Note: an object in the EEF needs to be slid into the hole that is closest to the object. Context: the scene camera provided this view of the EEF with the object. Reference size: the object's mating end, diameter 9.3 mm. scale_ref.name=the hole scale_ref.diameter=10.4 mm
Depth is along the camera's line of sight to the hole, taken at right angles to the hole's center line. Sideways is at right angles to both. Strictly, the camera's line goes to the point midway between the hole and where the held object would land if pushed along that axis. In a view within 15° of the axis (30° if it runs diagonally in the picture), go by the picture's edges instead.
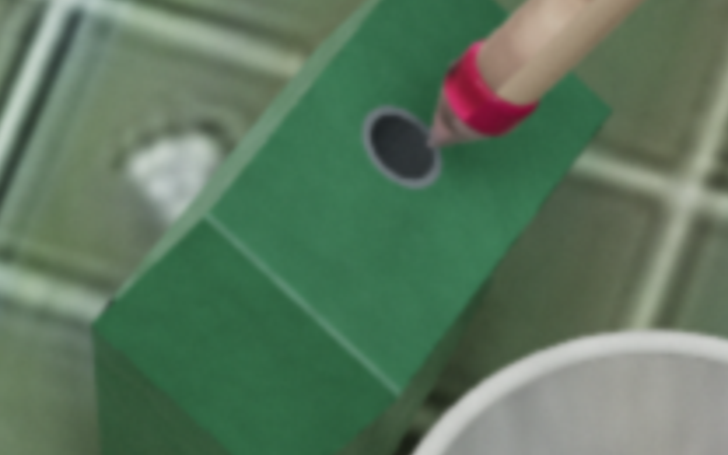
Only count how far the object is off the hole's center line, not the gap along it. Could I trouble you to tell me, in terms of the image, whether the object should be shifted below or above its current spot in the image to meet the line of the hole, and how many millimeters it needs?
Above, 2.5 mm
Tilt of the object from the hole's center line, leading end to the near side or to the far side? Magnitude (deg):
0°
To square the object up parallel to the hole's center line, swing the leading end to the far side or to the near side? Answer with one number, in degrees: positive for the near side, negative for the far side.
0
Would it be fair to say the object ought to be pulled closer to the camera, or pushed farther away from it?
pushed
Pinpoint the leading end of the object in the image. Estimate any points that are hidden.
(430, 145)
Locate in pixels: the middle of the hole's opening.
(402, 147)
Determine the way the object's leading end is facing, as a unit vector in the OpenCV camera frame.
[-0.49, 0.49, 0.73]
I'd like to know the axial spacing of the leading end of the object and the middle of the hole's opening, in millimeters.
7.0
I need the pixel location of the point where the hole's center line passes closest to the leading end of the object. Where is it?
(429, 121)
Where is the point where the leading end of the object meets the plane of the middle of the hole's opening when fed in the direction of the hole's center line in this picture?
(402, 171)
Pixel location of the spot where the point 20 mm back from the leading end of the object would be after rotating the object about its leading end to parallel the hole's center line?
(511, 70)
